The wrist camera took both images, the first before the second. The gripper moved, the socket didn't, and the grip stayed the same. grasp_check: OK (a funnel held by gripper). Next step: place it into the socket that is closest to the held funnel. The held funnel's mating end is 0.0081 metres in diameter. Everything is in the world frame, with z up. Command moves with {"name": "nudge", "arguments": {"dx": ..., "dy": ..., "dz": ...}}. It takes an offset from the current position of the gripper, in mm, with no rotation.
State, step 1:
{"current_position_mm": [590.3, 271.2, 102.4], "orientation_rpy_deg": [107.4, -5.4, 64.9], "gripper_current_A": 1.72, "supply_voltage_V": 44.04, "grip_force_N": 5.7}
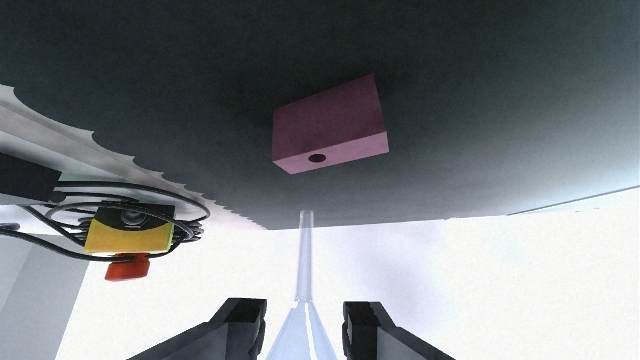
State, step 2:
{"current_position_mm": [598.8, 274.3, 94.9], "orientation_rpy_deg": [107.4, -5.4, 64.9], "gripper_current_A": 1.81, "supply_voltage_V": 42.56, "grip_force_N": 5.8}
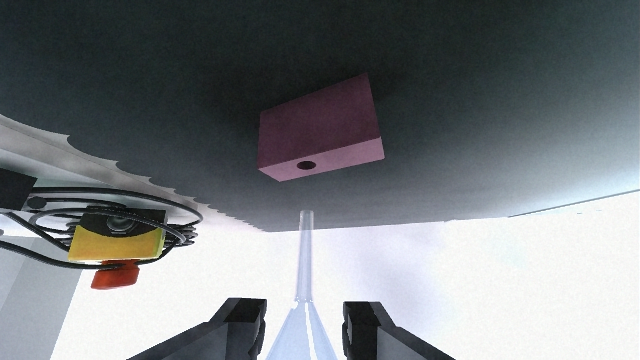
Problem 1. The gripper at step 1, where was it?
[590.3, 271.2, 102.4]
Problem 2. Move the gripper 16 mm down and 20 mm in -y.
{"name": "nudge", "arguments": {"dx": 0.0, "dy": -20.0, "dz": -16.0}}
